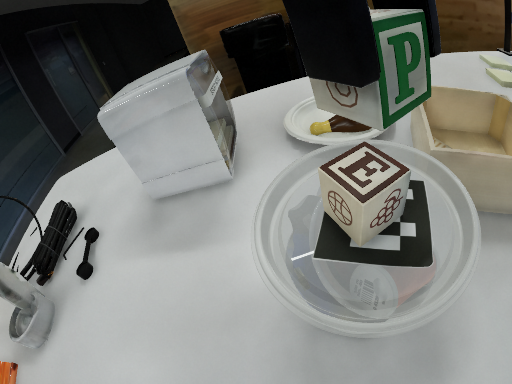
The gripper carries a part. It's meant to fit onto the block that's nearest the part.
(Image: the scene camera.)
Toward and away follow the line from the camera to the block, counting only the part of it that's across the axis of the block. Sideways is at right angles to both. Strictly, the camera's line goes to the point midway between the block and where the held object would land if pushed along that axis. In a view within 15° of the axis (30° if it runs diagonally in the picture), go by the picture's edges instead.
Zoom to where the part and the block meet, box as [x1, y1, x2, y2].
[240, 40, 480, 280]
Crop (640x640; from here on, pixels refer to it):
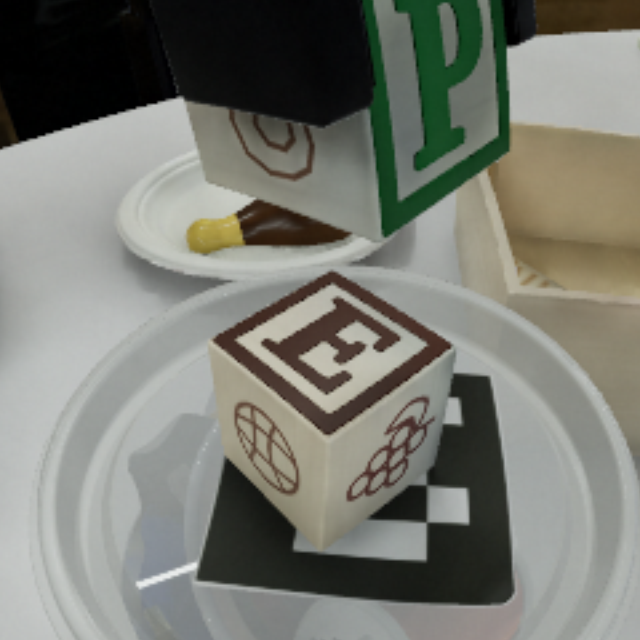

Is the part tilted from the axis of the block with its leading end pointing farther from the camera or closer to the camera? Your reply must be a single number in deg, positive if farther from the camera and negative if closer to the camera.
-1

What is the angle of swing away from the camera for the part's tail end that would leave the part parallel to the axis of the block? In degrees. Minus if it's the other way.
-1

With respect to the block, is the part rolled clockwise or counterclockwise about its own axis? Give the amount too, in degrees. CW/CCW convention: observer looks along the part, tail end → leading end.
counterclockwise, 3 degrees

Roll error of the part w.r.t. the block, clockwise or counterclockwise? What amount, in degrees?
counterclockwise, 3 degrees

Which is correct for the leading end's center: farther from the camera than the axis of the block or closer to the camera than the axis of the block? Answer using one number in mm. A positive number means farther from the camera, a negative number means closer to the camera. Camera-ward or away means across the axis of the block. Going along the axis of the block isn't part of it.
-2.2

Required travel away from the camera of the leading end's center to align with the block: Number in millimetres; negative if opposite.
+2.2

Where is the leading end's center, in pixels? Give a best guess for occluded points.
(359, 164)

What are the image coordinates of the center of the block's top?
(331, 340)

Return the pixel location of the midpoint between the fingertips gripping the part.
(381, 69)

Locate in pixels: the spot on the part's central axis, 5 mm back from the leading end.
(354, 128)

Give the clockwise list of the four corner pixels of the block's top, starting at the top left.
(203, 338), (332, 265), (460, 344), (327, 441)

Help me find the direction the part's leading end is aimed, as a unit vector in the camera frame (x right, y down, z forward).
[0.34, 0.71, 0.61]

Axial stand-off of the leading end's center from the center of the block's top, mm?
31.2 mm

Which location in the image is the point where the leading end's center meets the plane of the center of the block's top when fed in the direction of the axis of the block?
(359, 350)
